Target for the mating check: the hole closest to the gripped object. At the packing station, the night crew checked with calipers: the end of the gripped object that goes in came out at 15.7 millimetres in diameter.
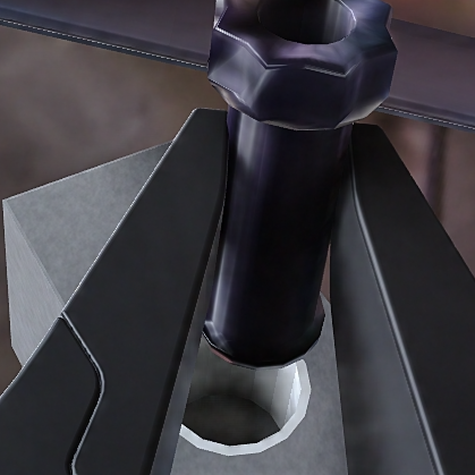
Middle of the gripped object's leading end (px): (259, 320)
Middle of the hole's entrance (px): (233, 383)
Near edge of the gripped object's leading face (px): (250, 371)
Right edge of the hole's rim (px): (300, 394)
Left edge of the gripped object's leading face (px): (195, 310)
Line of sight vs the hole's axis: 32°
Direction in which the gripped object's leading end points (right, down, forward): [-0.14, 0.81, 0.57]
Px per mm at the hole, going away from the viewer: 6.5
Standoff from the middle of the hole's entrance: 18.4 mm
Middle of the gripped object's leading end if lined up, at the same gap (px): (246, 302)
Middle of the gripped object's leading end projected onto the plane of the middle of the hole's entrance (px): (244, 401)
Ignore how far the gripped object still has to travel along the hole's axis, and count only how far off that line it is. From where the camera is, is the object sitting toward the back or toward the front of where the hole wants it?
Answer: front
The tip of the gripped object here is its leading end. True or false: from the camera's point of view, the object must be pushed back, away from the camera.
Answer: True
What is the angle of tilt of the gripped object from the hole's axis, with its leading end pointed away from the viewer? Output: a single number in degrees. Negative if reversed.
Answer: -6
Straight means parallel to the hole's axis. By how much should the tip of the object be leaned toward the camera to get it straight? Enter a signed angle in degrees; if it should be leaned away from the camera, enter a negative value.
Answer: -6°
